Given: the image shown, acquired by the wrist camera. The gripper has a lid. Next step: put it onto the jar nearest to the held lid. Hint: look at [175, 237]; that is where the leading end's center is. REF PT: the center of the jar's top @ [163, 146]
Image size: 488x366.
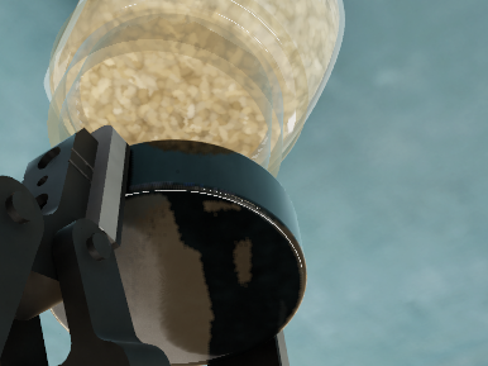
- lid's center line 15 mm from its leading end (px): [174, 278]
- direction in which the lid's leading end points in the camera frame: [-0.01, -0.60, 0.80]
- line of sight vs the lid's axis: 44 deg
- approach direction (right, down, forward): [0.12, -0.61, 0.79]
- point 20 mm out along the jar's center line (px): [149, 197]
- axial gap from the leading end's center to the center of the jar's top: 7.5 mm
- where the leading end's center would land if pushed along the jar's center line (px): [179, 218]
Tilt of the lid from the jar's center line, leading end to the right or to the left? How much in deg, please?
left, 7 deg
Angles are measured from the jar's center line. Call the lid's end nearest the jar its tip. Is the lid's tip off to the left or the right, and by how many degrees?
The left, 7°
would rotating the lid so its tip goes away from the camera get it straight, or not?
no
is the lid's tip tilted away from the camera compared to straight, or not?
yes
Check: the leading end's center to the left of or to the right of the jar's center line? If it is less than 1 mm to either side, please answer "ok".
right
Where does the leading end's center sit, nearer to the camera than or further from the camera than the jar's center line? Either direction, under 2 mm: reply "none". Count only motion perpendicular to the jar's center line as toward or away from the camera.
further
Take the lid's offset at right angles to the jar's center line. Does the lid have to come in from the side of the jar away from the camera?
Yes
